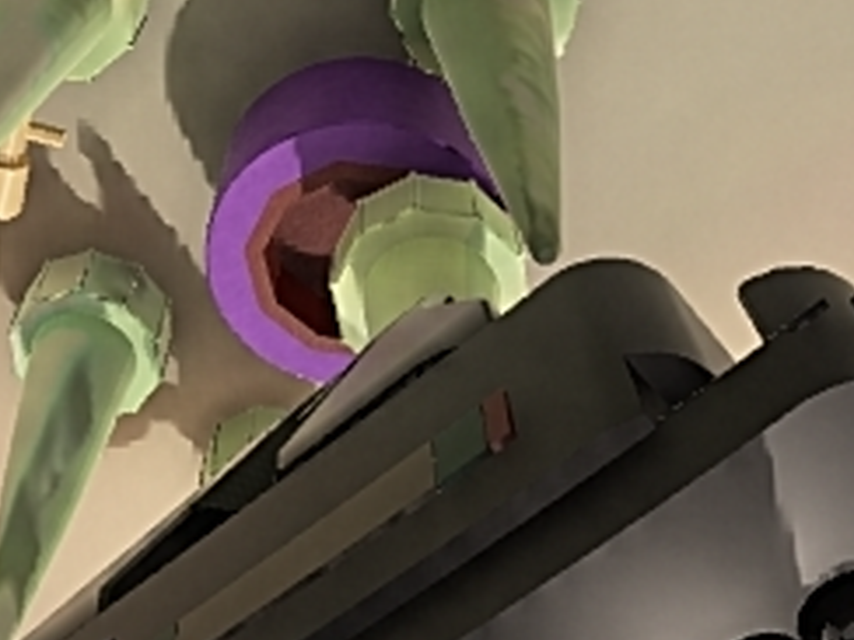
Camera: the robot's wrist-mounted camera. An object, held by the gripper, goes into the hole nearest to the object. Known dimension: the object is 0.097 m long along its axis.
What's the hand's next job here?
Tilt the object's tail end 8° away from the camera, pivoting on its leading end. Move the object 11.7 mm left and 2.7 mm away from the camera. Then slide it straight in.
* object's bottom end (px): (428, 261)
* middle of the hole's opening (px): (359, 264)
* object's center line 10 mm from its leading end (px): (430, 286)
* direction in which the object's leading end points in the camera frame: [0.01, -0.39, 0.92]
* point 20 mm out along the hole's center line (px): (358, 328)
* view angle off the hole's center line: 31°
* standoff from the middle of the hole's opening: 4.6 mm
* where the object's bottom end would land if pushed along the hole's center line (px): (427, 248)
